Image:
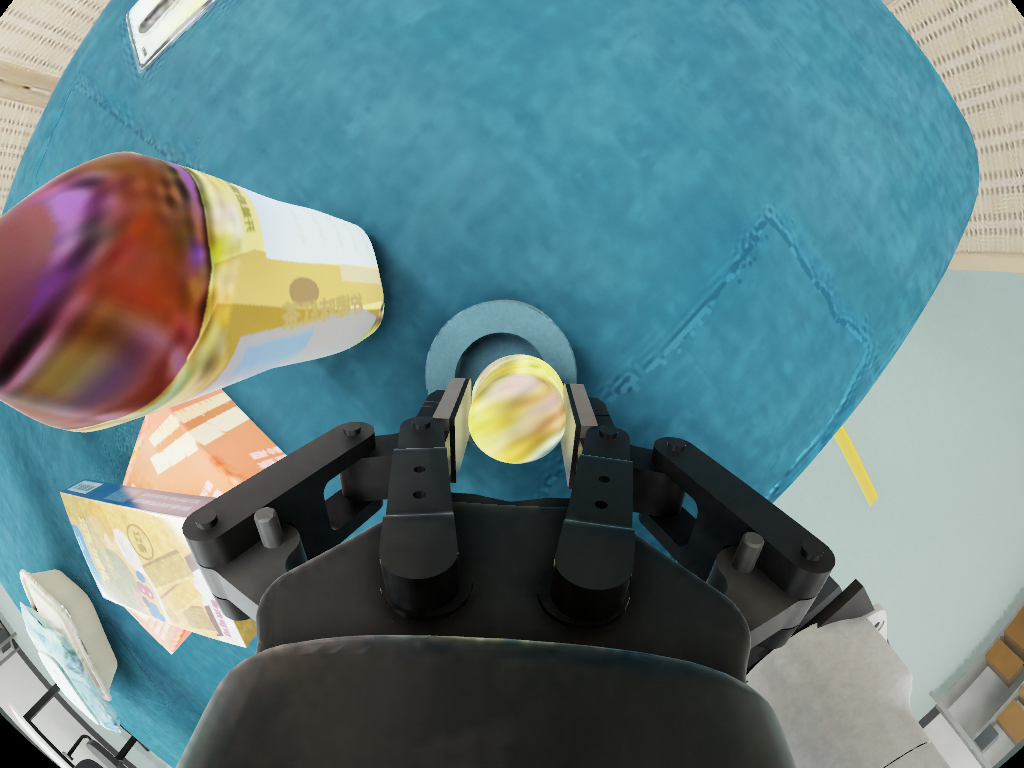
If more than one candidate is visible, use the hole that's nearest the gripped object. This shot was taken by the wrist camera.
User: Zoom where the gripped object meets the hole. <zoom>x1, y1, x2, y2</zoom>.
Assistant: <zoom>400, 280, 640, 520</zoom>
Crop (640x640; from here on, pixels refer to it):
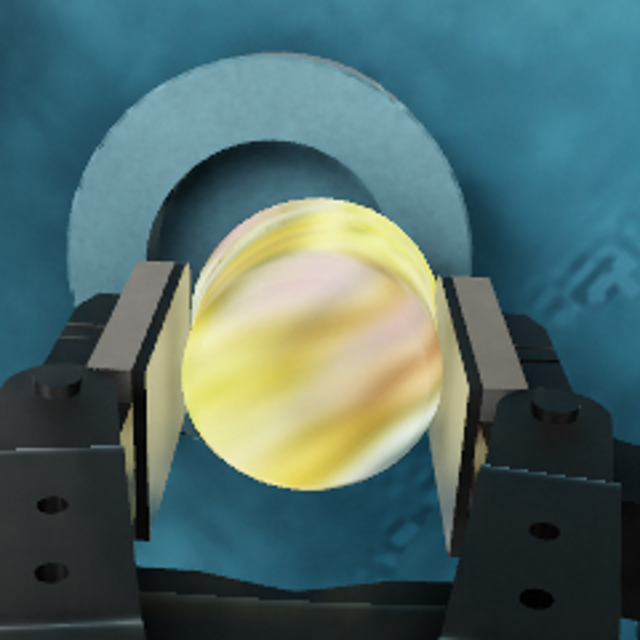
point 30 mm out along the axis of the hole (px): (253, 305)
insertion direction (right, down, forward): [0.03, -0.21, 0.98]
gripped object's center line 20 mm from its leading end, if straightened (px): (311, 350)
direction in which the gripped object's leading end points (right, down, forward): [0.04, -0.36, 0.93]
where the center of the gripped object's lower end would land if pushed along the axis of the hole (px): (317, 281)

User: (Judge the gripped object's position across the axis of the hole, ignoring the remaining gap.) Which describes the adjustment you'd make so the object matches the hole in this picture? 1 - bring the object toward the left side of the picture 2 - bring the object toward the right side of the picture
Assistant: 1

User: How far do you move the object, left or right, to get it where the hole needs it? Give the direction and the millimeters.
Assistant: 8.0 mm left
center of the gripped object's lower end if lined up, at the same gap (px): (258, 291)
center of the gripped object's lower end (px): (314, 313)

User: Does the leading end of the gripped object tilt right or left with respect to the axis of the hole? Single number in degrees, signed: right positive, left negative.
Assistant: 0
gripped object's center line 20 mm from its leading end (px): (310, 374)

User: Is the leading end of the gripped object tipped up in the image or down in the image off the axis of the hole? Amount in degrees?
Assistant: up, 9°

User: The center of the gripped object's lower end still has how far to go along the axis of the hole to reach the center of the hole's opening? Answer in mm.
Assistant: Hard to tell from nearly end-on: about 19 to 39 mm. A side view would help.

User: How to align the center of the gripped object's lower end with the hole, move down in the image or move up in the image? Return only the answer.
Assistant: up
